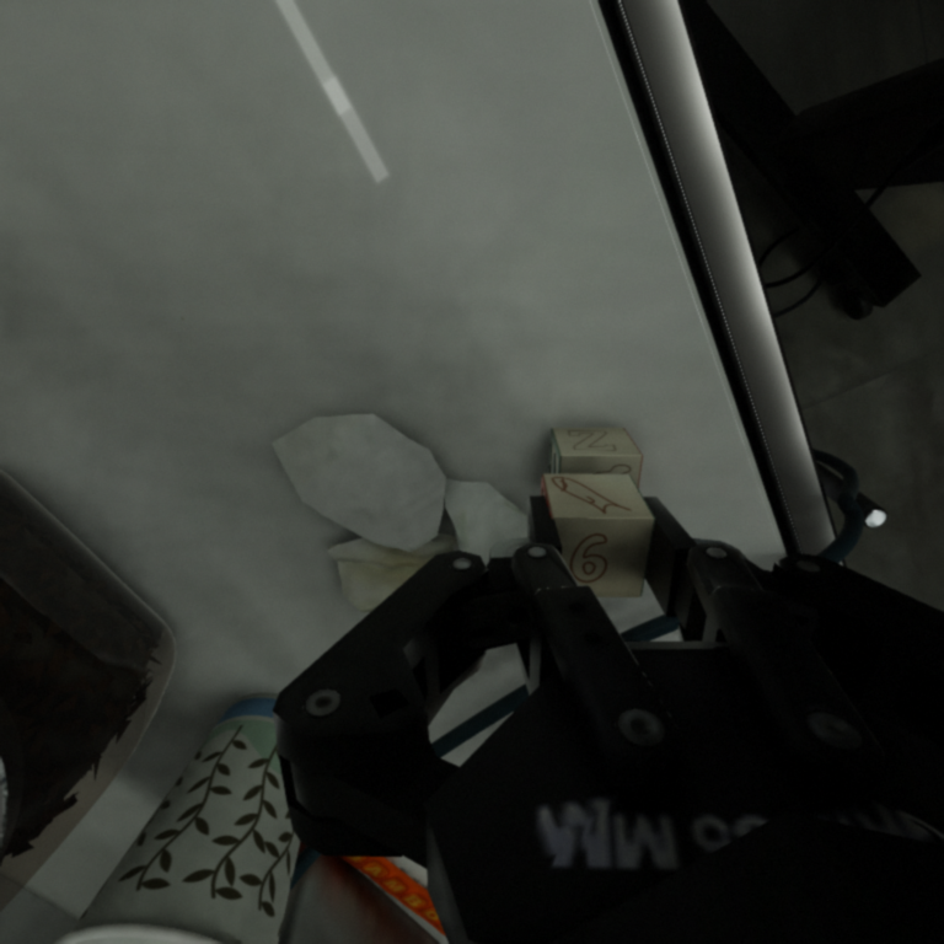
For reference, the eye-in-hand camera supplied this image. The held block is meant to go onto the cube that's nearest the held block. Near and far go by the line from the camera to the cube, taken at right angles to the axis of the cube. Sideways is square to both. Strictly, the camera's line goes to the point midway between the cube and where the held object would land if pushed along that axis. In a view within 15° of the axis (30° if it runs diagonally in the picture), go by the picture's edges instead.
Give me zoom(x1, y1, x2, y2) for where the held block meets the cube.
zoom(480, 430, 690, 640)
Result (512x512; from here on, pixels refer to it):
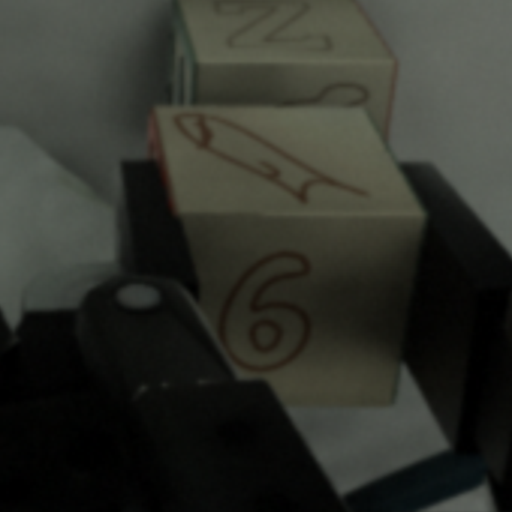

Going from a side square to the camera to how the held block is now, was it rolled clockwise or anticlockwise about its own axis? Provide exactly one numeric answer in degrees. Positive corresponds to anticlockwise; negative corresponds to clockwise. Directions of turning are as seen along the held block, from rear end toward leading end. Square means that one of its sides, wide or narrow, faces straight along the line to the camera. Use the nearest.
-20

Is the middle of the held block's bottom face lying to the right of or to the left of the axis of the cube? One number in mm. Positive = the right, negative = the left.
-7.7

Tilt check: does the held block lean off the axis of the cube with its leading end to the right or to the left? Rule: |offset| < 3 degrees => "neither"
neither

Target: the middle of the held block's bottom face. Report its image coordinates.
(248, 195)

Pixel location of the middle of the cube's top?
(287, 148)

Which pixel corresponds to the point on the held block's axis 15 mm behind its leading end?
(267, 251)

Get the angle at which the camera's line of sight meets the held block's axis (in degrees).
32

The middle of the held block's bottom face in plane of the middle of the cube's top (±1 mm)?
No

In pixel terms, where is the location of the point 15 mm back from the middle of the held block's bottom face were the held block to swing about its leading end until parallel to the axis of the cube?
(266, 250)

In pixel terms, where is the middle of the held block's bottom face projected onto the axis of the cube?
(303, 187)

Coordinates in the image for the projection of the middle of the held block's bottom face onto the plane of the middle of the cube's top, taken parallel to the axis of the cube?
(235, 155)
